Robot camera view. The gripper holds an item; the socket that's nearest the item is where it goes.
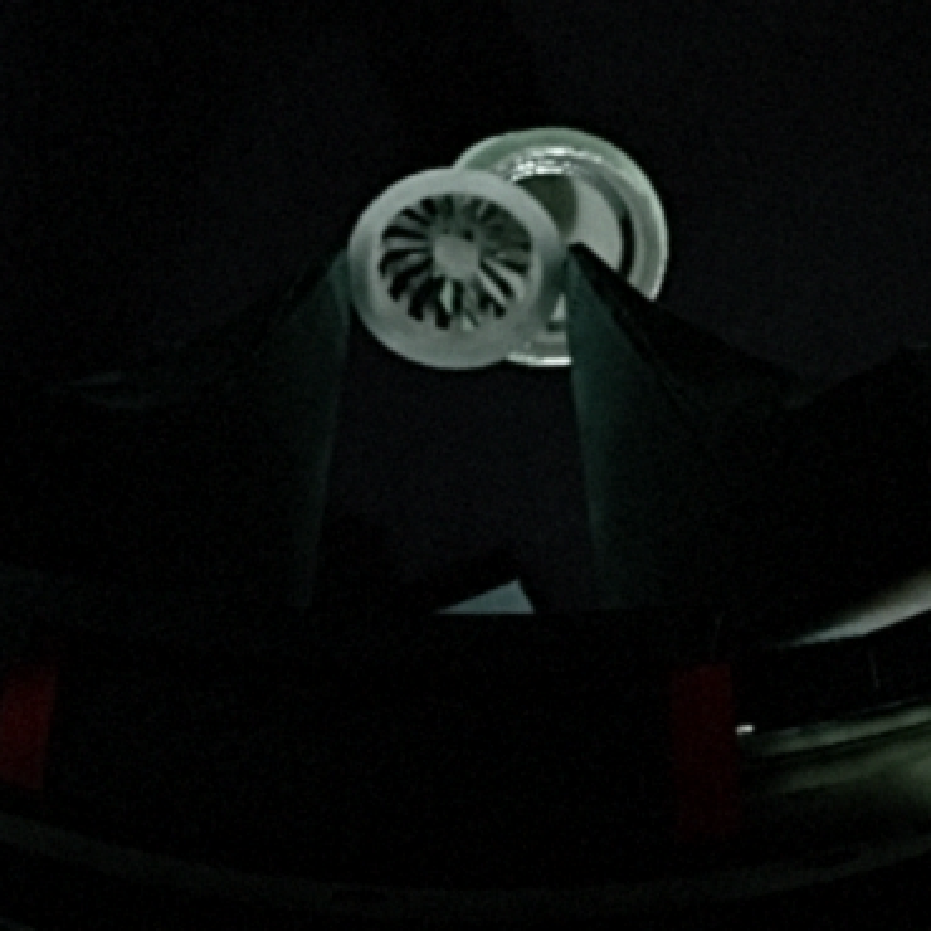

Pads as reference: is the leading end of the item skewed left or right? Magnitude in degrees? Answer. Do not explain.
0 degrees
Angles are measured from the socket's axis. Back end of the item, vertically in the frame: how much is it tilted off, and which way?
16°, down
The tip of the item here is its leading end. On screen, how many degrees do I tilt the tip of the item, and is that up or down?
16°, down
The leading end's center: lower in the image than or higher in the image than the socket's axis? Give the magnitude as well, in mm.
higher, 5.5 mm
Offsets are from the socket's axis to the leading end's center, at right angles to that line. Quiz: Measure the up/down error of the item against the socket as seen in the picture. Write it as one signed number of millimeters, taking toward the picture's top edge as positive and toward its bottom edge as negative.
+5.5 mm
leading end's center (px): (457,241)
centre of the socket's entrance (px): (558,258)
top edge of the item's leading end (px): (457,172)
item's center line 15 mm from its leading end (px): (455,271)
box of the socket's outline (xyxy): [454, 154, 658, 357]
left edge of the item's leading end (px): (385,240)
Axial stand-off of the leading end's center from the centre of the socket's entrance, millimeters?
Hard to tell when looking along the axis: roughly 0 to 18 mm. A side view would help.
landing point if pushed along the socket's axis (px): (457,234)
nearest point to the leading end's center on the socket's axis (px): (566,266)
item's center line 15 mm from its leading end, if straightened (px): (457,250)
